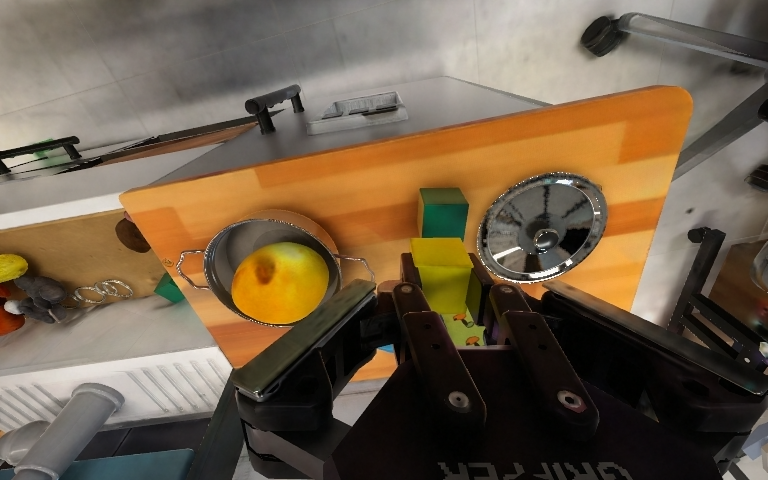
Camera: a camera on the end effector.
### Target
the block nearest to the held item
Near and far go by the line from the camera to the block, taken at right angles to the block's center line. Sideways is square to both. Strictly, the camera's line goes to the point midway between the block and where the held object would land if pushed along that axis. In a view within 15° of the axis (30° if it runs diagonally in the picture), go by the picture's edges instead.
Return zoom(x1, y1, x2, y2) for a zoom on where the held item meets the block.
zoom(370, 160, 520, 310)
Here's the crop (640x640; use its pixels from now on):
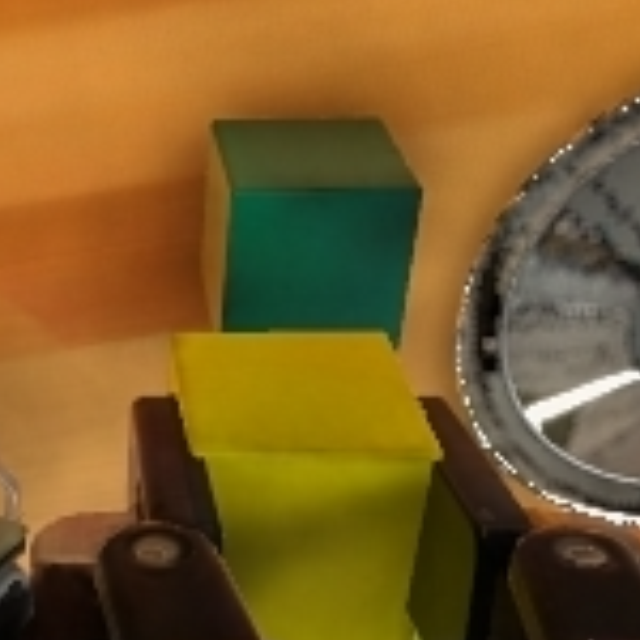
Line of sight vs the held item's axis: 35°
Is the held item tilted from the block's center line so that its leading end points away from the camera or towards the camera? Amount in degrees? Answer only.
Away, 1°
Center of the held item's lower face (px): [269, 428]
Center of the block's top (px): [318, 276]
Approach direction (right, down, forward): [-0.01, -0.51, 0.86]
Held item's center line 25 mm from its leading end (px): [300, 542]
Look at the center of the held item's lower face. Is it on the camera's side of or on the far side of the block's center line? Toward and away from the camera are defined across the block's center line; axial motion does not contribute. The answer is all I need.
Far side
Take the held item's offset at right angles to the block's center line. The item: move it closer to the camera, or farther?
Closer
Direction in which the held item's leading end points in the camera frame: [-0.01, -0.49, 0.87]
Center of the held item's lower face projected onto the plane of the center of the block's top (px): [239, 314]
